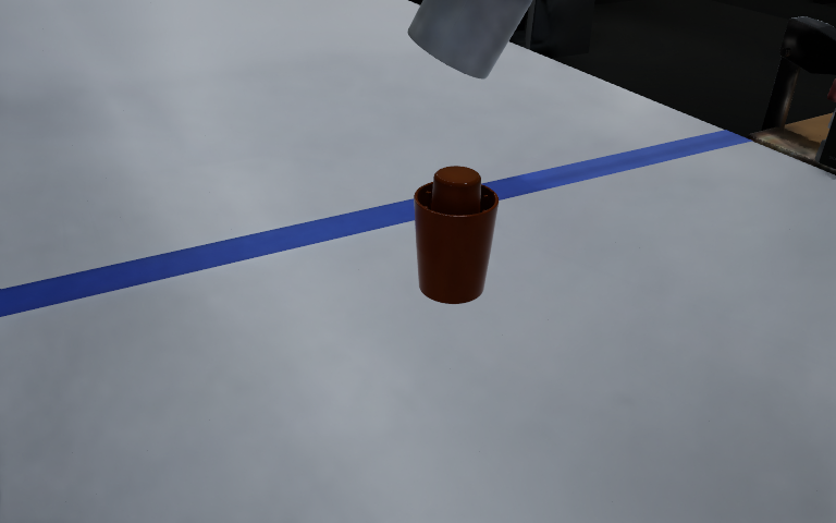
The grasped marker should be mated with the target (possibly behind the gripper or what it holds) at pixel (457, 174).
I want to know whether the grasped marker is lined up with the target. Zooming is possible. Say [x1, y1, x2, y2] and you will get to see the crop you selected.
[340, 0, 660, 320]
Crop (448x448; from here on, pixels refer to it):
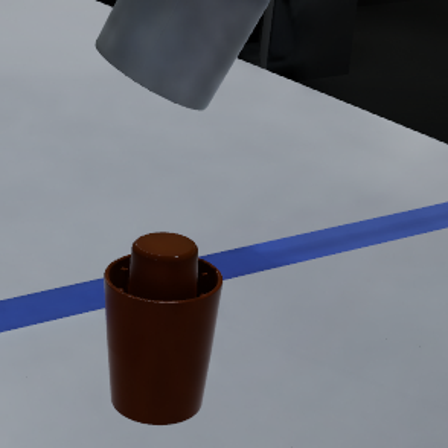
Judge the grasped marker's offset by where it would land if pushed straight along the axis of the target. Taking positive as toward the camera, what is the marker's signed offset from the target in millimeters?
+1.5 mm
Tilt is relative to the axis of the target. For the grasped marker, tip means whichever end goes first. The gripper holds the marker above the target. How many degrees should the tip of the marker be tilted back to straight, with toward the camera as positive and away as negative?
-3°
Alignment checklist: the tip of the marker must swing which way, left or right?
right
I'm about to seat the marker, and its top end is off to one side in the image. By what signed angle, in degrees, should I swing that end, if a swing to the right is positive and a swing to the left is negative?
-27°
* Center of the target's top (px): (165, 243)
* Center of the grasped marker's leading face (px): (150, 76)
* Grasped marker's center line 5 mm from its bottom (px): (169, 43)
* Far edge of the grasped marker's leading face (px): (150, 62)
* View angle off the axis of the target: 66°
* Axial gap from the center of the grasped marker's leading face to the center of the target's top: 25.2 mm
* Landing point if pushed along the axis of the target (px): (143, 246)
